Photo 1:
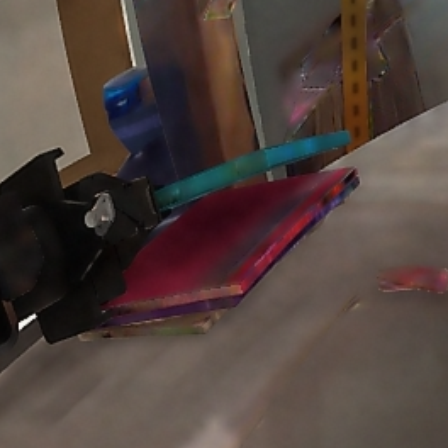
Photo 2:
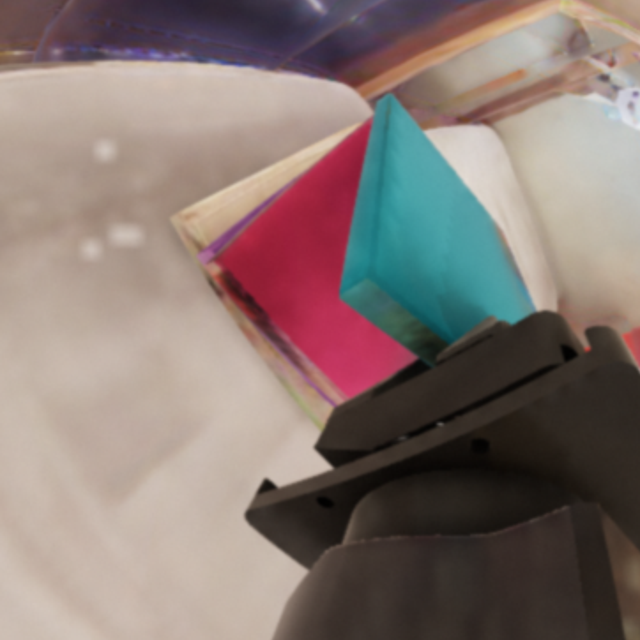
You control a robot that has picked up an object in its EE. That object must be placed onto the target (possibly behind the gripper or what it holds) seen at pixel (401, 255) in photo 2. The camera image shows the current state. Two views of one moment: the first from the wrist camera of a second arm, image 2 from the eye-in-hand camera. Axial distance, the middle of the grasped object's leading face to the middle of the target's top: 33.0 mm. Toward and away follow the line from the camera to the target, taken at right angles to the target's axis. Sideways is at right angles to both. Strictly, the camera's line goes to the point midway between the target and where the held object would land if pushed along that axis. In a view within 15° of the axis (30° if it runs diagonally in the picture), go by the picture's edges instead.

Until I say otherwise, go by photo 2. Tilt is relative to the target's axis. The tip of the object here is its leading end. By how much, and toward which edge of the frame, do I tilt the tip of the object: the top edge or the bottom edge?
14° toward the top edge
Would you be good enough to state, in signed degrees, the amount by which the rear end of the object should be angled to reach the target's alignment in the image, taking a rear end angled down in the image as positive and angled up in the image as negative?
+14°
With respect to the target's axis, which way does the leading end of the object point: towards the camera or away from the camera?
Towards
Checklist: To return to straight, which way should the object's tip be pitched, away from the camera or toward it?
The tip should be pitched 6° away from the camera.
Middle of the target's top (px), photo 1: [220, 228]
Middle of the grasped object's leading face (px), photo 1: [215, 190]
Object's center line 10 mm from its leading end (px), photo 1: [212, 177]
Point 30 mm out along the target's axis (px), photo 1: [211, 192]
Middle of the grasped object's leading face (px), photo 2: [456, 254]
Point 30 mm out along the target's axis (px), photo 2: [446, 240]
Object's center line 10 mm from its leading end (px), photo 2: [471, 244]
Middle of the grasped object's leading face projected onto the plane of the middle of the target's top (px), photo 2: [405, 270]
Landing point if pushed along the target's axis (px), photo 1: [226, 230]
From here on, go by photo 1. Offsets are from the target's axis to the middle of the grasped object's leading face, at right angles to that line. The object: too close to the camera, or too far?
Too close
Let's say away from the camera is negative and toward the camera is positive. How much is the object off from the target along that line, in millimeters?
+8.3 mm
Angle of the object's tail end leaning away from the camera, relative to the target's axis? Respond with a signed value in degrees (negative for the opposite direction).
+15
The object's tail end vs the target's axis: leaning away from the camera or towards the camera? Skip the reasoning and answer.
Away
